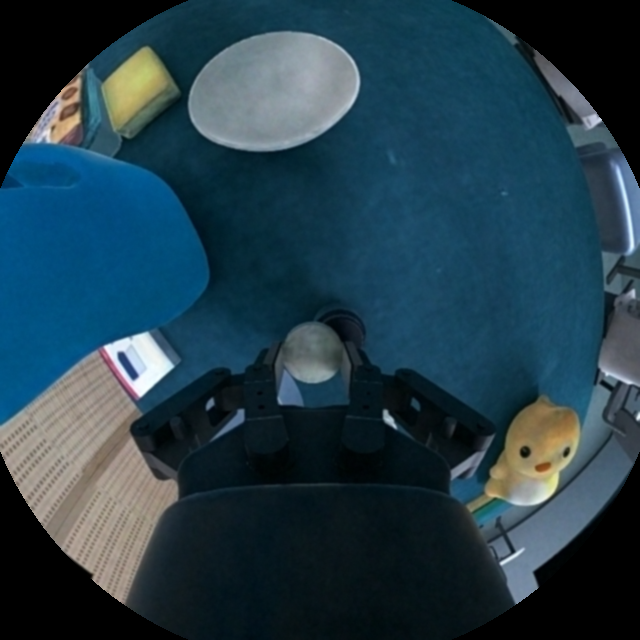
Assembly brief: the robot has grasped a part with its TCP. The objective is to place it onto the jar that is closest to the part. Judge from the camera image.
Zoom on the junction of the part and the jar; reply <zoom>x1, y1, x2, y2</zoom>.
<zoom>230, 240, 420, 430</zoom>
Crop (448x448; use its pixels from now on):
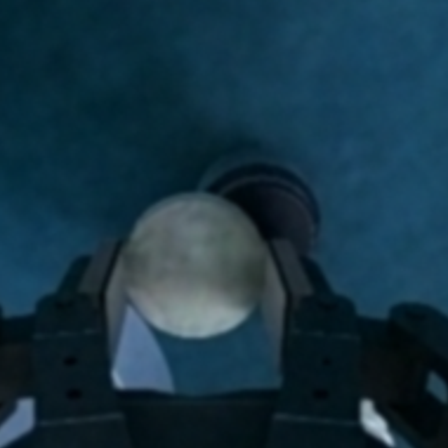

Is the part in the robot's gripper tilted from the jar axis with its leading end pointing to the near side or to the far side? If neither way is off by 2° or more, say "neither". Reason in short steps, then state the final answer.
Leading end at x=195, y=260
10 mm back along its center line: x=195, y=270
If it were straight, that would be at x=194, y=275
The difference has a component of 4.8 px to the near side
At about 3.31 px/mm, that's 4.8 / 3.31 = 1.5 mm
Its tail end leans asin(1.5 / 10) = 9° that way, so its leading end points to the far side
Answer: far side

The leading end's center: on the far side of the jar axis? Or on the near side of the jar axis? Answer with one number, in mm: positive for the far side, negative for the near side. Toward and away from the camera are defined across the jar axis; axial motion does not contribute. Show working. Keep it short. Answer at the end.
Leading end at x=195, y=260, jar at x=261, y=238
Gap along the axis ≈ 5.1 mm
Pushed straight on, it lands at x=195, y=253
Its miss has a component of 7.5 px to the far side
Scale that way ≈ 3.1 px/mm
Offset = 7.5 / 3.1 = 2.4 mm
Answer: 2.4

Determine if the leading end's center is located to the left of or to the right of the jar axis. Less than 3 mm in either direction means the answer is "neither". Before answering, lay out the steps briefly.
Leading end at x=195, y=260, jar at x=261, y=238
Gap along the axis ≈ 5.1 mm
Pushed straight on, it lands at x=195, y=253
Its miss has a component of 67.7 px left
Scale that way ≈ 3.37 px/mm
Offset = 67.7 / 3.37 = 20.1 mm
Answer: left
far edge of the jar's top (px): x=266, y=290
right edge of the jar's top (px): x=318, y=231
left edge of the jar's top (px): x=203, y=245
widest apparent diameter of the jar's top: 115 px
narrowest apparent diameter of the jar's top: 106 px
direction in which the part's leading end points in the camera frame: [-0.03, -0.15, 0.99]
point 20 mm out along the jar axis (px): x=269, y=266
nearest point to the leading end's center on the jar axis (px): x=263, y=245
